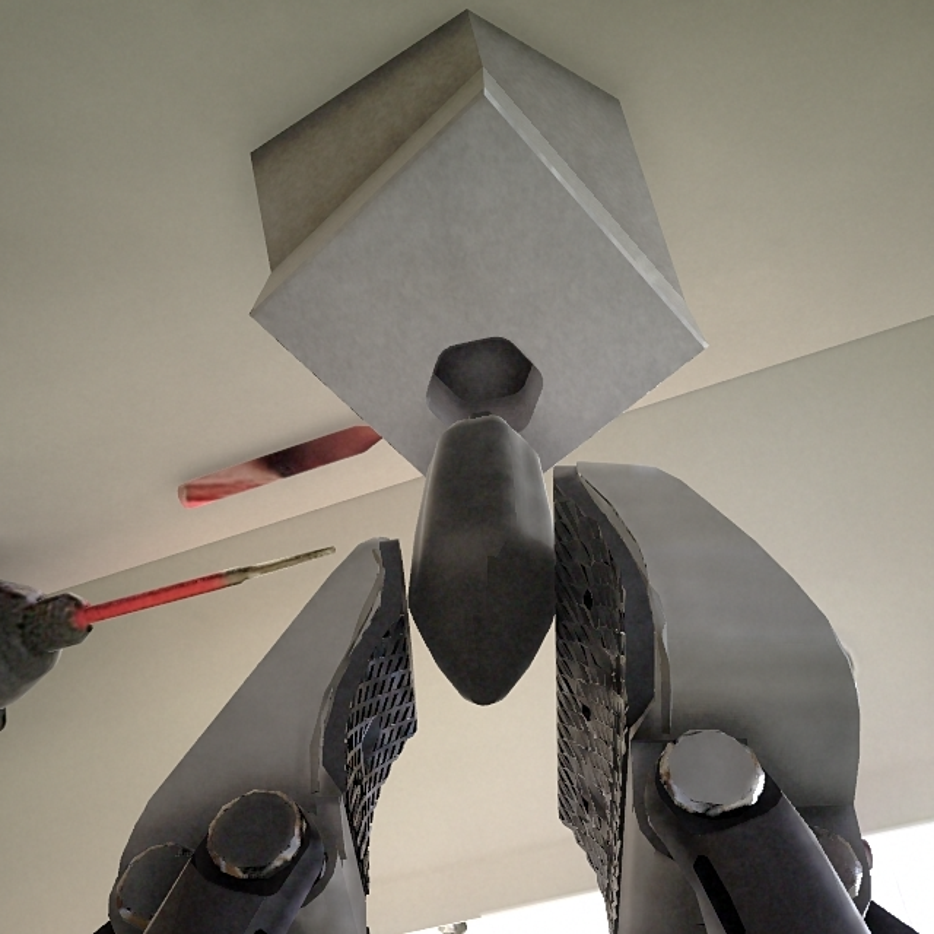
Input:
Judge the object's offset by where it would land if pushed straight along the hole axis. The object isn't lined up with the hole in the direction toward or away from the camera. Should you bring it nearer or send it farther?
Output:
Nearer

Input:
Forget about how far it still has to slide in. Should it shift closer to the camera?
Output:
Yes

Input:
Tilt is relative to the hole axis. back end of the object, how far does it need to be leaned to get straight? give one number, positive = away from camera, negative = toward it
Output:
-5°

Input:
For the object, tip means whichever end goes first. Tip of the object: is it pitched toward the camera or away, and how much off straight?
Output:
Toward, 5°
